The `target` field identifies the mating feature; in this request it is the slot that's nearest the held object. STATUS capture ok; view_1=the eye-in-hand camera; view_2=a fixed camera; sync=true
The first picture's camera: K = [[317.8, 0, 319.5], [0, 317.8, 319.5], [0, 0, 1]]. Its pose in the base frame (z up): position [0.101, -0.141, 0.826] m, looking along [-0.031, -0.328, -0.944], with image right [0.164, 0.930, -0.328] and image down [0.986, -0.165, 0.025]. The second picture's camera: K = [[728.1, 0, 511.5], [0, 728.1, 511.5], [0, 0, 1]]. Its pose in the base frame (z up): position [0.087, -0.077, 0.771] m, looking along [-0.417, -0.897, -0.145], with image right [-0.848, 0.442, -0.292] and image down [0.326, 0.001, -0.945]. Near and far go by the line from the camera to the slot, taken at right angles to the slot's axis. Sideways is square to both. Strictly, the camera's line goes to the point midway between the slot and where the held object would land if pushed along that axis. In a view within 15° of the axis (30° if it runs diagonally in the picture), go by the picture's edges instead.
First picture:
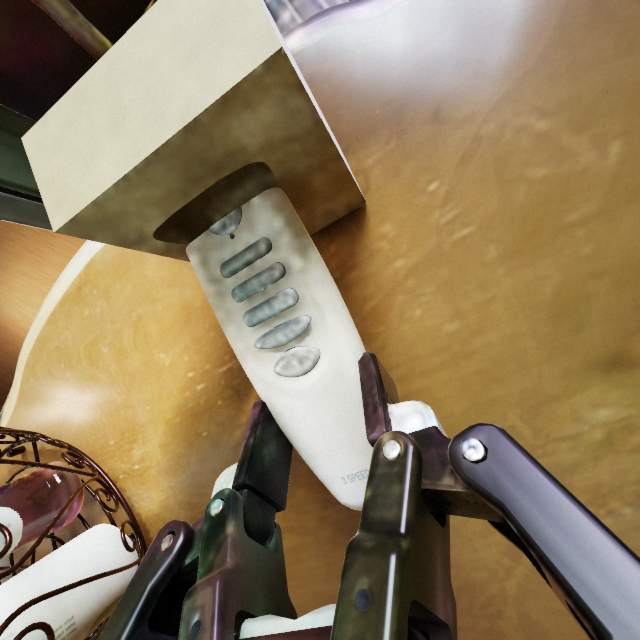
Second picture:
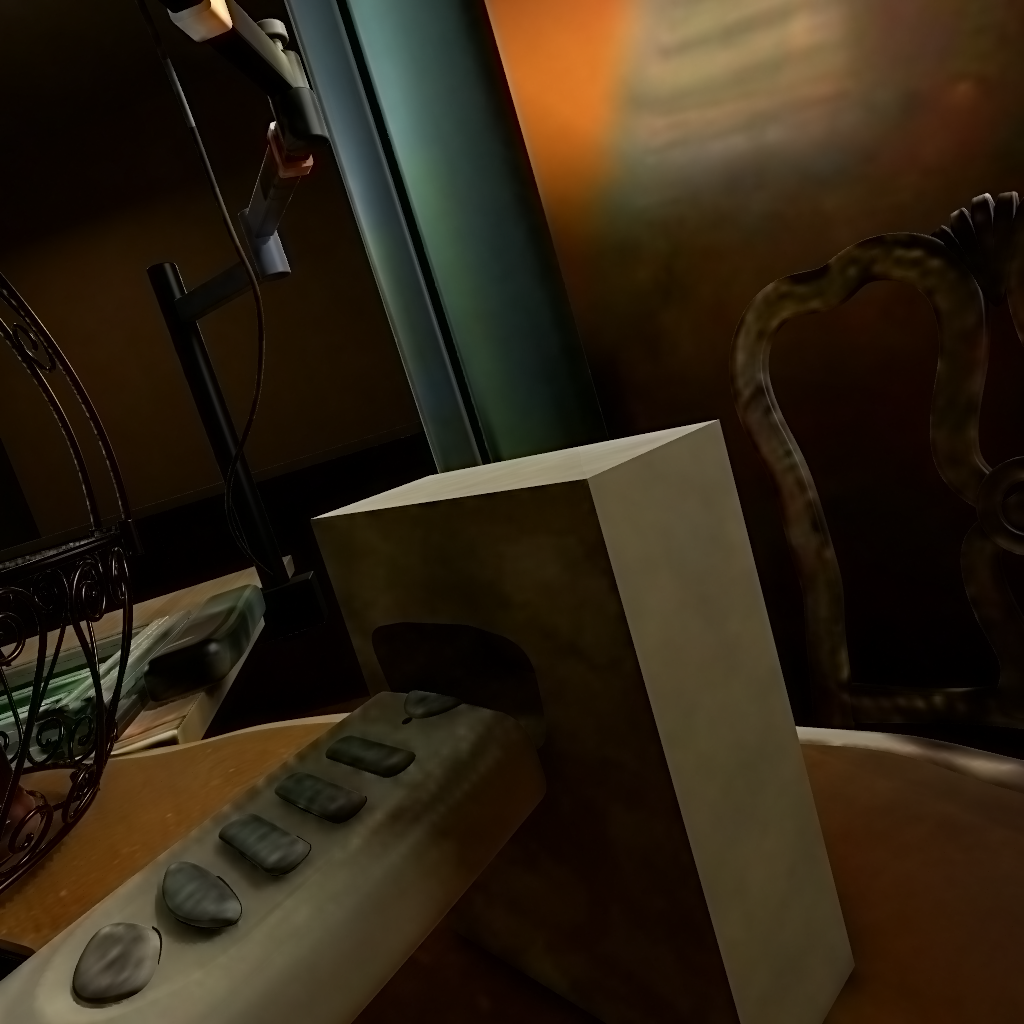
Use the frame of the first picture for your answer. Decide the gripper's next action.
Swing the held object's back end 5° left and 7° closer to the camera, pivoting on its leading end. Shift the held object 4.8 mm left and 9.1 mm closer to the camera. Then push it straight in.
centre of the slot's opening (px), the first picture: (217, 209)
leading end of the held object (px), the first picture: (235, 220)
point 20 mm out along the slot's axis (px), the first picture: (237, 255)
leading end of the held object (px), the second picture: (460, 736)
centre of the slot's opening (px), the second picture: (451, 683)
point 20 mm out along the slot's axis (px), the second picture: (365, 736)
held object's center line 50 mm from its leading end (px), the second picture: (235, 946)
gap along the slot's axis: 1.9 mm
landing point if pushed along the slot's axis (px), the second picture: (467, 731)
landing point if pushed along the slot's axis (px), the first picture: (233, 216)

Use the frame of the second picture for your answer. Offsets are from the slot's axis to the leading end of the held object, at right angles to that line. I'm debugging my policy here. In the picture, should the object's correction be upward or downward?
Upward

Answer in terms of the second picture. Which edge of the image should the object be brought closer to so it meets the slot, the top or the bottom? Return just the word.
top
